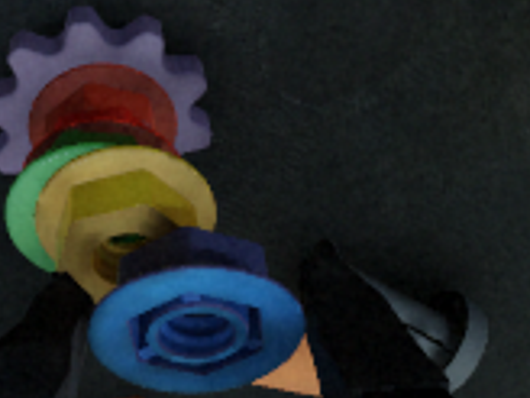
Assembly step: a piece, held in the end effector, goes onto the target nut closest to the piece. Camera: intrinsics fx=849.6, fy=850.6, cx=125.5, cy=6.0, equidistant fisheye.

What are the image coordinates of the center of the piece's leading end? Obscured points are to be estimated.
[194, 278]
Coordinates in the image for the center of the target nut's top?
[127, 260]
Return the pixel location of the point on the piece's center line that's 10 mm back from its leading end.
[196, 325]
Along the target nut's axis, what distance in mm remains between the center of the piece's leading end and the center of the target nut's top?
9.1 mm
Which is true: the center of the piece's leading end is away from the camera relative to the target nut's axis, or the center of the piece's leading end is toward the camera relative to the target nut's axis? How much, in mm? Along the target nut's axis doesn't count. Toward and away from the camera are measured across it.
toward, 2.9 mm
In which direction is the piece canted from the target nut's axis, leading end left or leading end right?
right
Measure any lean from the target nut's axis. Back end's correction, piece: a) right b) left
a
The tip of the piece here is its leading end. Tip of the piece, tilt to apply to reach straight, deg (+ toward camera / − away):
-6.1°
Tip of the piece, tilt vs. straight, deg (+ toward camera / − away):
6.1°
